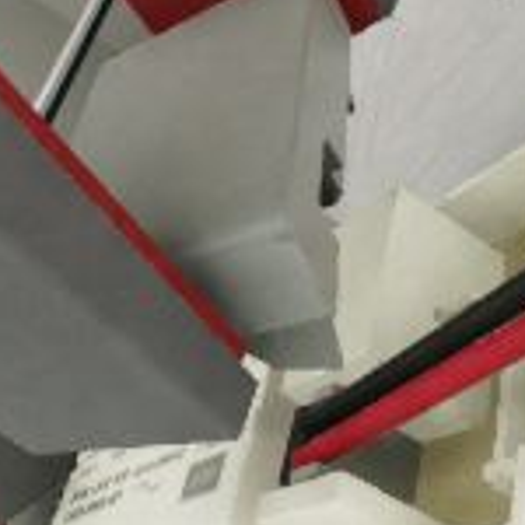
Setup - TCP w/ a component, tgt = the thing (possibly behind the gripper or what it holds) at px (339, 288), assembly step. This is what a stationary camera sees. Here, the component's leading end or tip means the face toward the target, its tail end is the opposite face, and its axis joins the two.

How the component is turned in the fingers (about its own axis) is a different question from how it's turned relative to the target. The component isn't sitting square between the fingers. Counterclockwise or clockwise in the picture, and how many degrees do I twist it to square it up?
Clockwise, 12°
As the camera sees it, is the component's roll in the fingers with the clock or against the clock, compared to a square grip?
against the clock
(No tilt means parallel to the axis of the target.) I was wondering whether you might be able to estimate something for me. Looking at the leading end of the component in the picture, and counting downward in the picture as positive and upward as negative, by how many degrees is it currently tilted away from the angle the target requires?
+20°
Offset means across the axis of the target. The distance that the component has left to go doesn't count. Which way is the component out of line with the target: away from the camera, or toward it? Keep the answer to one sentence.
It is out of line away from the camera.
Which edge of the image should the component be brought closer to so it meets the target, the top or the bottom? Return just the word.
top
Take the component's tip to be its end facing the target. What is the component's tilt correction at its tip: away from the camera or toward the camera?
The tip needs 19° toward the camera.
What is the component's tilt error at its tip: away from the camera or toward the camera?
The tip is off by 19° away from the camera.
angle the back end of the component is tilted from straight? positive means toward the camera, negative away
+19°
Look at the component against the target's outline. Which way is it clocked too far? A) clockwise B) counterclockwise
B
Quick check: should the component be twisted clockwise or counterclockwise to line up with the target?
clockwise
